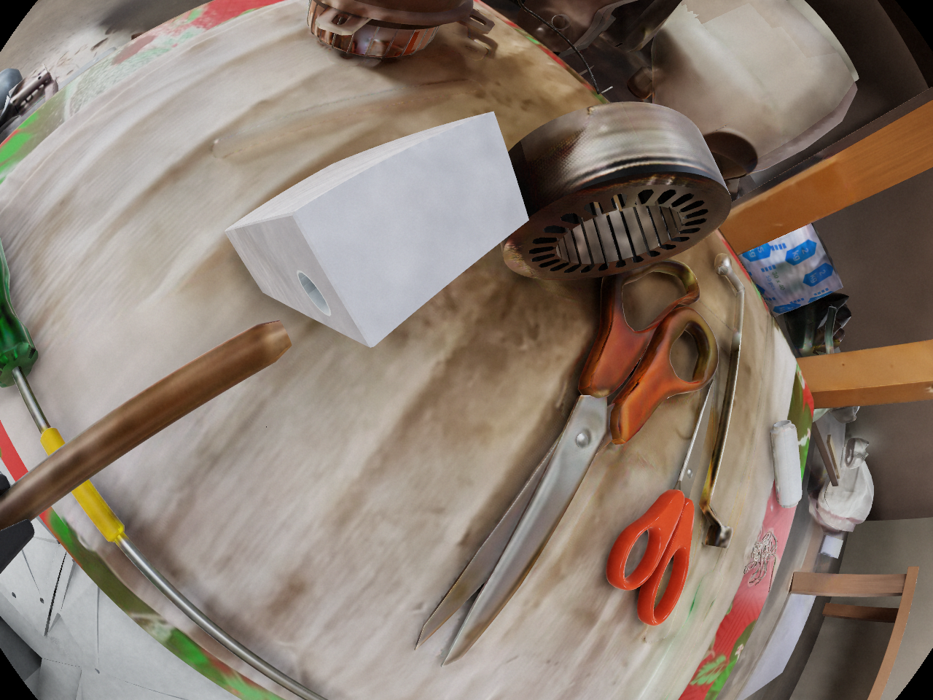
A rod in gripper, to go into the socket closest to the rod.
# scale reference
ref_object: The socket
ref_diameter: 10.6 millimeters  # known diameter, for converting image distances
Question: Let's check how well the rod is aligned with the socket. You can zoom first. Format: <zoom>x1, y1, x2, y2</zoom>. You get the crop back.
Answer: <zoom>180, 210, 460, 490</zoom>
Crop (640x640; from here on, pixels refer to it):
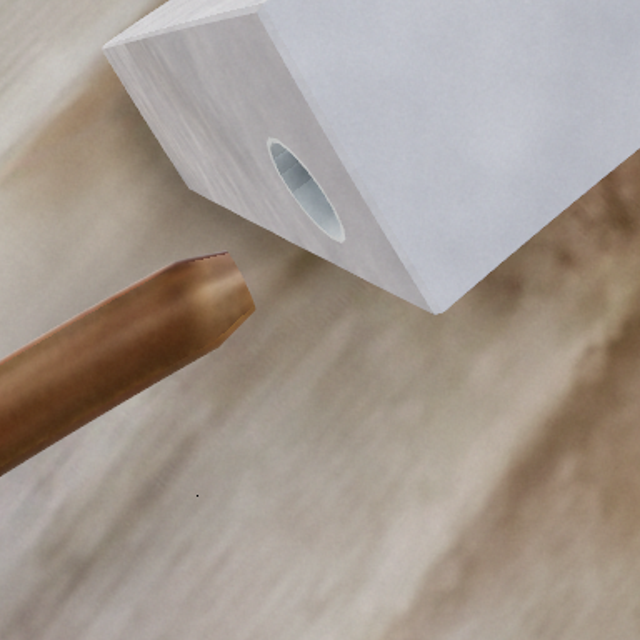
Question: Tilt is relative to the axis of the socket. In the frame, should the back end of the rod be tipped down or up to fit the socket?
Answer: down
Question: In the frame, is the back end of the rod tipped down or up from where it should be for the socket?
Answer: up
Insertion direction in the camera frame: [0.65, -0.63, 0.42]
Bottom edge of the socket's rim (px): [339, 237]
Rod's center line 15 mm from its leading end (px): [99, 359]
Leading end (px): [240, 281]
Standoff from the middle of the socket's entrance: 0.0093 m
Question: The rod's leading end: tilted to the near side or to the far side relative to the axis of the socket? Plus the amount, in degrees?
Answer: Far side, 0.7°
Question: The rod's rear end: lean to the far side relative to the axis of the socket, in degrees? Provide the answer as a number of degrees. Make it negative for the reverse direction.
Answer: -0.7
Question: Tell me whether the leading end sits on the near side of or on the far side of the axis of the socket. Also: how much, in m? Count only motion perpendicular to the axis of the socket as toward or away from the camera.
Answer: Far side, 0.0032 m
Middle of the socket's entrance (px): [305, 190]
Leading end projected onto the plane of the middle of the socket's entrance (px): [316, 219]
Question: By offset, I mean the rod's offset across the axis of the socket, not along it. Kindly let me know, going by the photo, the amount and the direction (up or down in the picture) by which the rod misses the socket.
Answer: Down, 2.8 mm
